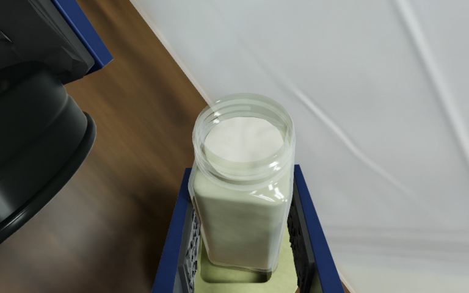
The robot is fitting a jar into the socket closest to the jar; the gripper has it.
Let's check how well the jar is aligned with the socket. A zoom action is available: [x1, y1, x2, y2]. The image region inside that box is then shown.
[140, 43, 390, 293]
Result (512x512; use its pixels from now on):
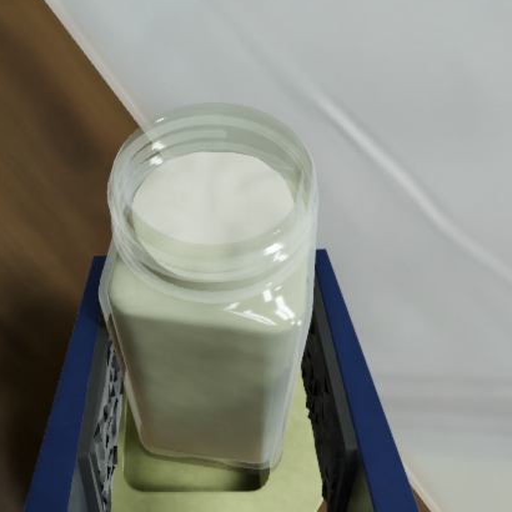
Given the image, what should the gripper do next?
Swing the jar's tail end 5.6° right and 4.3° farther from the camera, pivoting on its leading end. Turn it 10.8° counterclockwise, as seen from its tail end. Move the jar 4.8 mm left and 5.6 mm closer to the camera. Then push it straight in.
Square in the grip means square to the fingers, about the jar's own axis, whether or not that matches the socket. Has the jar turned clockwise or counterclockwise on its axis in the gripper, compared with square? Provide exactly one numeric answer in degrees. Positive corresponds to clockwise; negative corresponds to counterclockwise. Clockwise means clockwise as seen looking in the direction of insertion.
10.1
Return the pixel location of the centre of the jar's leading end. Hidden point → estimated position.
(216, 396)
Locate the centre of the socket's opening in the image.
(195, 418)
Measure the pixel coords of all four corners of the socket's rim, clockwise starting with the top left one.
(127, 354), (258, 356), (272, 491), (121, 491)
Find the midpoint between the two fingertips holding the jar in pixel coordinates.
(210, 297)
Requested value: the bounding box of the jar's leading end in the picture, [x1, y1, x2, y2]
[133, 326, 290, 478]
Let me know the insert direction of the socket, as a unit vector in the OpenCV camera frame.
[-0.08, 0.67, 0.74]
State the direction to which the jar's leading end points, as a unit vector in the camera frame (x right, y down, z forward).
[0.03, 0.63, 0.78]
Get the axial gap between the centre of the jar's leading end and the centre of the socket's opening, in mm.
5.9 mm
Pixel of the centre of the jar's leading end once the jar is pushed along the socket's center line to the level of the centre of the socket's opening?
(214, 405)
